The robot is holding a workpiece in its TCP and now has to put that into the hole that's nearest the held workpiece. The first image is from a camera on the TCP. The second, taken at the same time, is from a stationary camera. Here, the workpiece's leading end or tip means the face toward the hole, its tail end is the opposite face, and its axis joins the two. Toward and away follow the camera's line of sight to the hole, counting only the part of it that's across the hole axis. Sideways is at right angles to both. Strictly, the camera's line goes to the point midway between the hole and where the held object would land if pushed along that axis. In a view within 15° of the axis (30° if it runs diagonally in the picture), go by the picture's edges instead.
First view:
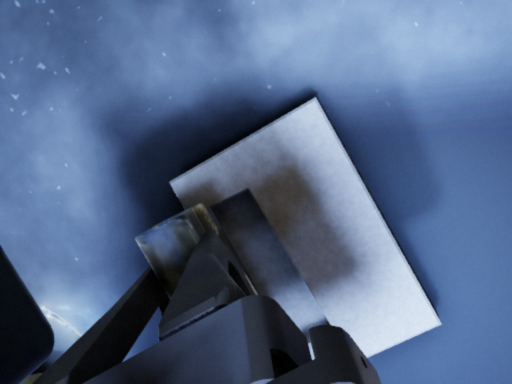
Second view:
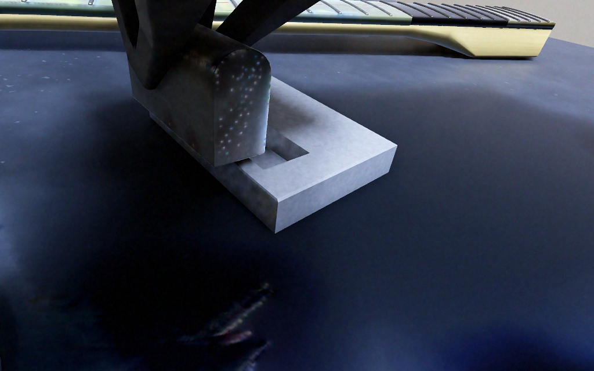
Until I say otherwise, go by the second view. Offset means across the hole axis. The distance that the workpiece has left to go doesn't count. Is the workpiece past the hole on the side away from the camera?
No

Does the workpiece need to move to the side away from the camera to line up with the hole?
Yes

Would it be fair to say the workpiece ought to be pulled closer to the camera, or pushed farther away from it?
pushed

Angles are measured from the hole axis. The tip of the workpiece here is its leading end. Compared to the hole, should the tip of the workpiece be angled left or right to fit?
Right.

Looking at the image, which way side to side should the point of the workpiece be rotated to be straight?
Right

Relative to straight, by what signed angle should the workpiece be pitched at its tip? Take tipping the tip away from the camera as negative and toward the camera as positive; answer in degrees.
-3°

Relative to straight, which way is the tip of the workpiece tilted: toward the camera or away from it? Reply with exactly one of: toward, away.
toward

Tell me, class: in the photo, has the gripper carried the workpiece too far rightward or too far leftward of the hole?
It has carried it too far leftward.
